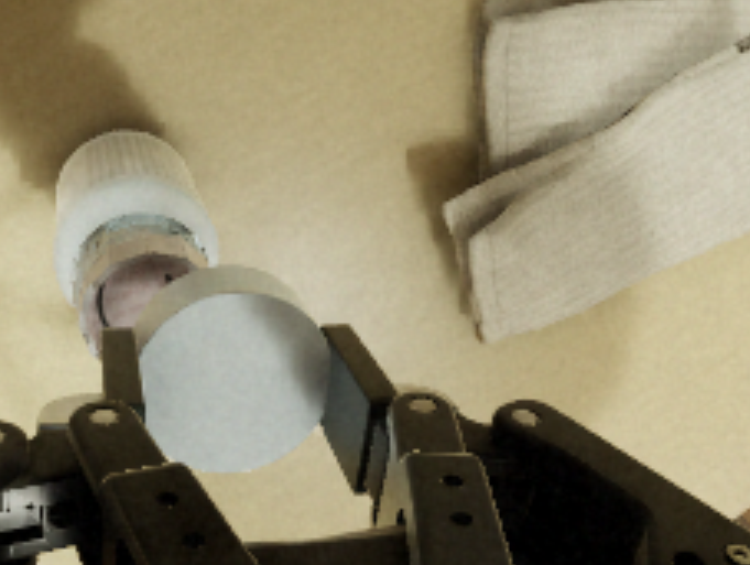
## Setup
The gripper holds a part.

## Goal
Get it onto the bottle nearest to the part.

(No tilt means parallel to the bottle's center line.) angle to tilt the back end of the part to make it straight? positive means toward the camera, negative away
-7°
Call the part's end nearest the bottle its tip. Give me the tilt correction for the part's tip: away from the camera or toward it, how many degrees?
Toward the camera, 7°
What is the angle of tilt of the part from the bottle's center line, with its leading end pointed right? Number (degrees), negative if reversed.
0
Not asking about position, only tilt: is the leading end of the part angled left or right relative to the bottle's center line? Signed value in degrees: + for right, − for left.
0
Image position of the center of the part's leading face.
[223, 355]
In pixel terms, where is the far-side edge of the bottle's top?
[169, 376]
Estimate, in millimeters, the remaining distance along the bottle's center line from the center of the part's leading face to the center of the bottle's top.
26.0 mm
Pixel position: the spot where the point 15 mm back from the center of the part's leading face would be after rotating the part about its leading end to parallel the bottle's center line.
[235, 391]
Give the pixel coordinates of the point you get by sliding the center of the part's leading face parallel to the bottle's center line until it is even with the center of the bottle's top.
[205, 302]
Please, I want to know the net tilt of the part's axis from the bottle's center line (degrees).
7 degrees
